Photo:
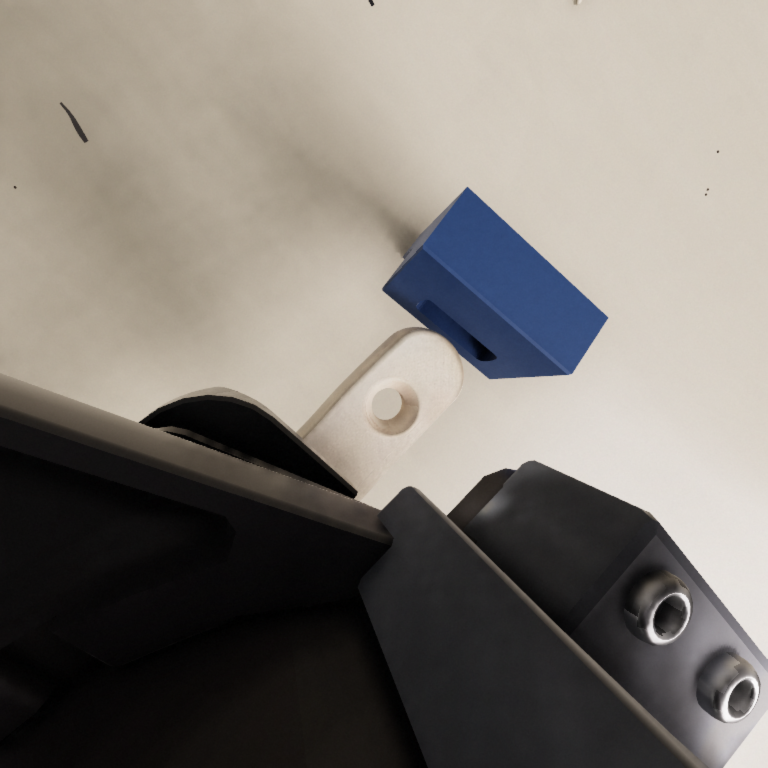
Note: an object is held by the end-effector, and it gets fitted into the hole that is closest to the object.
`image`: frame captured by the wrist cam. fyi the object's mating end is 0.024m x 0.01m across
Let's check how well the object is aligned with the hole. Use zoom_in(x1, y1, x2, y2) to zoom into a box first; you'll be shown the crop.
zoom_in(290, 190, 610, 510)
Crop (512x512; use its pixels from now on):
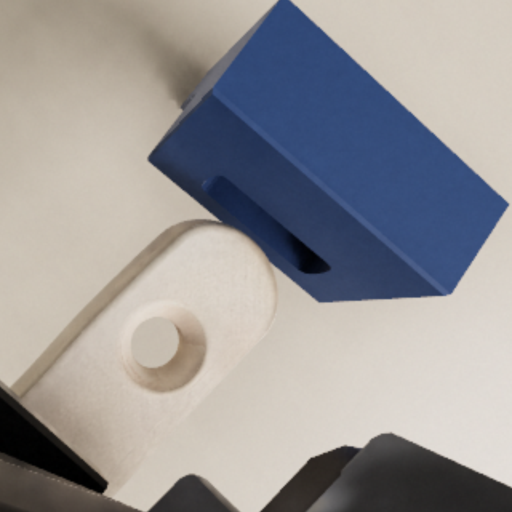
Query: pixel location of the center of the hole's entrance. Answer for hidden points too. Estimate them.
(264, 227)
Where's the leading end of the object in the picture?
(251, 245)
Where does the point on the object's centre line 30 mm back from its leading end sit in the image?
(126, 371)
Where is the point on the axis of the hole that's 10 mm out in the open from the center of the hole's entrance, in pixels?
(230, 274)
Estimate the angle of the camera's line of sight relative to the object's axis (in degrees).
73°
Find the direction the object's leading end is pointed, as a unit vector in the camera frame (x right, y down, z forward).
[0.70, -0.70, 0.11]
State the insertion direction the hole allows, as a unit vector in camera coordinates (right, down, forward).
[0.58, -0.80, 0.15]
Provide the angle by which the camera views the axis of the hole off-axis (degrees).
70°
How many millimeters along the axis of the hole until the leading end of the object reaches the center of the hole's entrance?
3.1 mm
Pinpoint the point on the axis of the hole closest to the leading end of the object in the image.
(254, 241)
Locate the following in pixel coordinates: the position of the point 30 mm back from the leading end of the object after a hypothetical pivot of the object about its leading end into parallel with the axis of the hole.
(148, 389)
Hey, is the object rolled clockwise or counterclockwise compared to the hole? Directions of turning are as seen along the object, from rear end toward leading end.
Clockwise
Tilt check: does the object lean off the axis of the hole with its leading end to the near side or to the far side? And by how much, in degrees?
Near side, 2°
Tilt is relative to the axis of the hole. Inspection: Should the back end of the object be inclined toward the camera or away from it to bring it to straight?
The back end should be inclined 2° toward the camera.
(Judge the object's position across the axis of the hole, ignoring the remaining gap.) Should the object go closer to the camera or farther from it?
Closer
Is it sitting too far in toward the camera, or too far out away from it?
Too far out away from it
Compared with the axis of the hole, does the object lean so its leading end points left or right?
Right
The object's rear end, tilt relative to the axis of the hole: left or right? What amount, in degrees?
Left, 9°
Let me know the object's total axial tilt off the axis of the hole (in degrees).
9°
